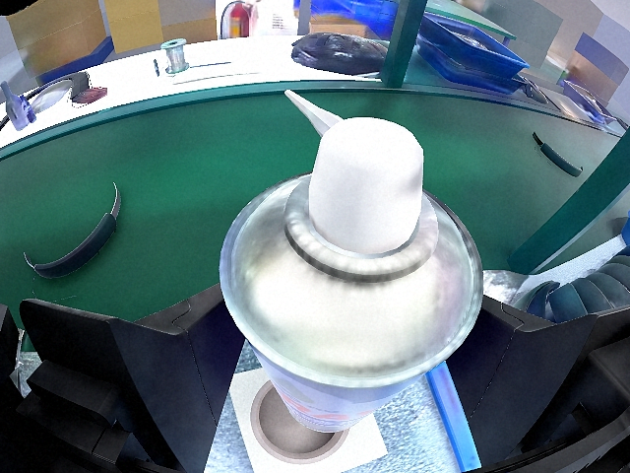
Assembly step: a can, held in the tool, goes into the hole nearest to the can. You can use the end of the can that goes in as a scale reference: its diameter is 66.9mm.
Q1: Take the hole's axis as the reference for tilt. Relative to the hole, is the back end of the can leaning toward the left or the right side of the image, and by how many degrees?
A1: Toward the left side, 6 degrees
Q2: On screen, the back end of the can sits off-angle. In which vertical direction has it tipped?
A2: Up
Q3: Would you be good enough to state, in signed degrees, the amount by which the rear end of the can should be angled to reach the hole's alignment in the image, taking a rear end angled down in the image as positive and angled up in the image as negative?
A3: +8°
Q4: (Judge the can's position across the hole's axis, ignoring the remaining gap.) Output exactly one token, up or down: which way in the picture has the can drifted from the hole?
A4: up
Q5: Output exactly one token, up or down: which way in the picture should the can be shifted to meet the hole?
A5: down
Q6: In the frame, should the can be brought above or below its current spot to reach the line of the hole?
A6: Below
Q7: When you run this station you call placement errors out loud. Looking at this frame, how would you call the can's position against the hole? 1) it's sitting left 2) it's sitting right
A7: 2
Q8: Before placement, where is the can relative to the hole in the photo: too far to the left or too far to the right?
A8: It's too far to the right.
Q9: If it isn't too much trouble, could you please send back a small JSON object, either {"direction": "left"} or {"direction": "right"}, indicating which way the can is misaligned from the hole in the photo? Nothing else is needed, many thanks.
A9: {"direction": "right"}
